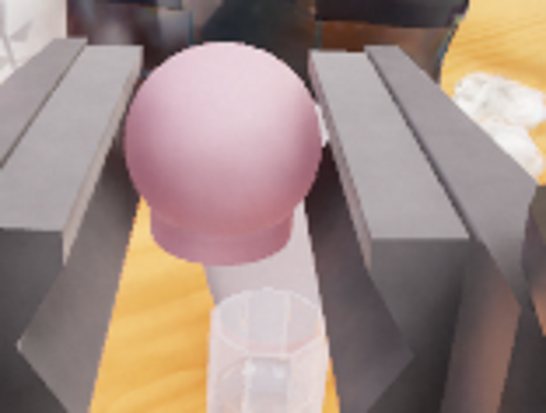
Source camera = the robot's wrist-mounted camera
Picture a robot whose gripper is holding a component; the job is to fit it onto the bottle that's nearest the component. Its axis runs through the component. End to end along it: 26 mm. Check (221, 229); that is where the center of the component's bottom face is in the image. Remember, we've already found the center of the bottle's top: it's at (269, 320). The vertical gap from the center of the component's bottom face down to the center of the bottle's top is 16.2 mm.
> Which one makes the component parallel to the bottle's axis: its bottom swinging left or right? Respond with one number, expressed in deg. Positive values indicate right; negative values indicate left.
-1
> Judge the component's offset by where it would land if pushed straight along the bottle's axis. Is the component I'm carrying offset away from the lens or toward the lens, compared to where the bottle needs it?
It's offset toward the lens.
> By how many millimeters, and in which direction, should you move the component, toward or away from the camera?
1.6 mm away from the camera
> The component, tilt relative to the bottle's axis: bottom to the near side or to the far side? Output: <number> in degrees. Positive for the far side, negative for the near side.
-1
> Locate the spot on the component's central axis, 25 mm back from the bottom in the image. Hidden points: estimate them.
(225, 52)
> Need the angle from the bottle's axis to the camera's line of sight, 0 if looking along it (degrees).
53°
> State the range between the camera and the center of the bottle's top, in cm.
12.4 cm
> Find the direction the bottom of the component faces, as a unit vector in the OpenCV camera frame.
[-0.03, 0.92, 0.40]
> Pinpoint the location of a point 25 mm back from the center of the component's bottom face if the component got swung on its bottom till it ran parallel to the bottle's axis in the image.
(227, 54)
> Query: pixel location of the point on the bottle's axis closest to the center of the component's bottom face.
(276, 226)
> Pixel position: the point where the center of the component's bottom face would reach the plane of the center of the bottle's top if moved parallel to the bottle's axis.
(217, 324)
